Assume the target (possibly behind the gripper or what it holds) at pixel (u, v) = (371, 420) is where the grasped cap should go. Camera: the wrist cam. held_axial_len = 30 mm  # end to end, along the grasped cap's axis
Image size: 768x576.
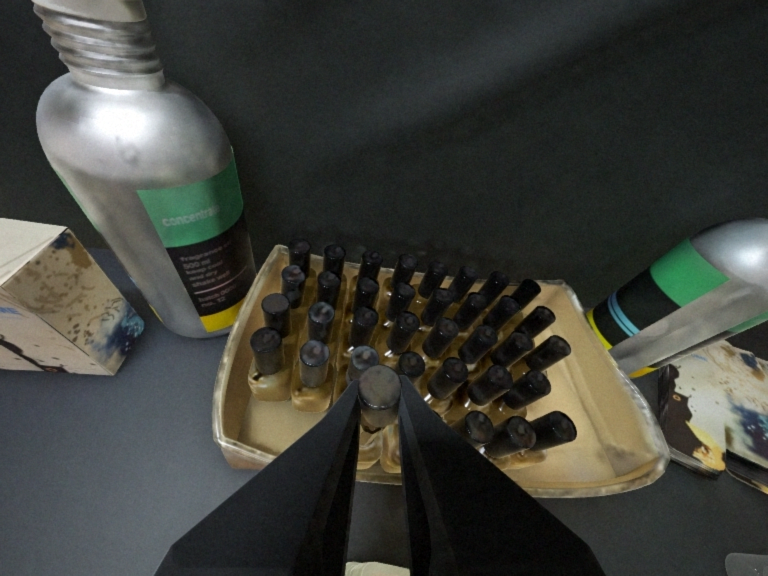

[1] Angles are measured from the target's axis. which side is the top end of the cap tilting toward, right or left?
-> left
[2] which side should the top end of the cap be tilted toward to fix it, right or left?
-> right
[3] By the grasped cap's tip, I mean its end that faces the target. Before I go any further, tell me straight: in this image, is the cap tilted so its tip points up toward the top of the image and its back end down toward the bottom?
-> Yes
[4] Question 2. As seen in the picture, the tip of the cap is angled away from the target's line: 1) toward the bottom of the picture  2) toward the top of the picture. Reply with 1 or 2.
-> 2
